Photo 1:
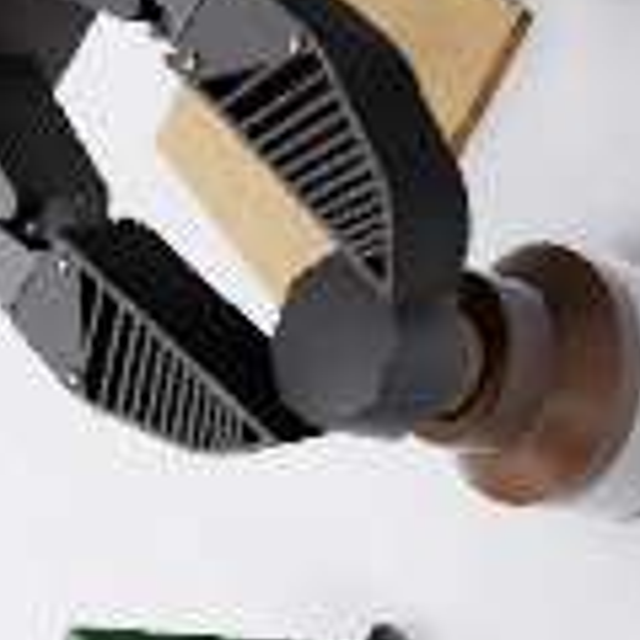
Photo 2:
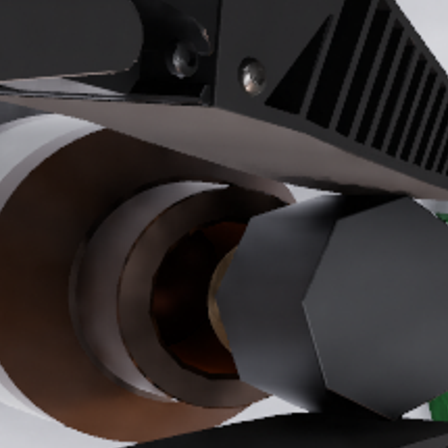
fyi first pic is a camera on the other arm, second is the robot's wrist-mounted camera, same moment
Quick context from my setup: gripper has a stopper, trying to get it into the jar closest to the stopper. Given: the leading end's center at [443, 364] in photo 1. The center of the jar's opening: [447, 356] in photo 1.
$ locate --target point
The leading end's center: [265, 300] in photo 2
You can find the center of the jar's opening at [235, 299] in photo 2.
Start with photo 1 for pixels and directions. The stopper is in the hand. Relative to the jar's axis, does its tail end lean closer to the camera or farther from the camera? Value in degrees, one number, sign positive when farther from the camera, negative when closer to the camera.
-7.3
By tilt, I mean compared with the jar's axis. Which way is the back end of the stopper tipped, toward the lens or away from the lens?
Toward the lens
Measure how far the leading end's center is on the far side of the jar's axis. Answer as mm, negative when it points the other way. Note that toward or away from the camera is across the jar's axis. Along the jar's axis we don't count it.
-2.8
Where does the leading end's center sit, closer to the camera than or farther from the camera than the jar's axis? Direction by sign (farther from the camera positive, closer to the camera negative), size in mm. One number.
-2.8
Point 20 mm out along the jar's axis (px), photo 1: [362, 339]
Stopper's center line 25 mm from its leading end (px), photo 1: [346, 341]
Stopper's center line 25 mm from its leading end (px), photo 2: [380, 306]
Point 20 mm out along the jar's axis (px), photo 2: [312, 315]
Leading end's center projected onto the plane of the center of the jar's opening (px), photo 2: [255, 298]
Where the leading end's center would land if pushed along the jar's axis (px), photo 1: [454, 366]
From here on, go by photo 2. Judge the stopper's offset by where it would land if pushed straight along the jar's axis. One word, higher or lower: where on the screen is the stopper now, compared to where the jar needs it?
higher
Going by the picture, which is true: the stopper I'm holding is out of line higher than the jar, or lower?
higher
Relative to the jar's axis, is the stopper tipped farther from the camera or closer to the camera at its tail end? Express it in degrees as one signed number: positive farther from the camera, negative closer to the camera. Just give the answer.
4.5
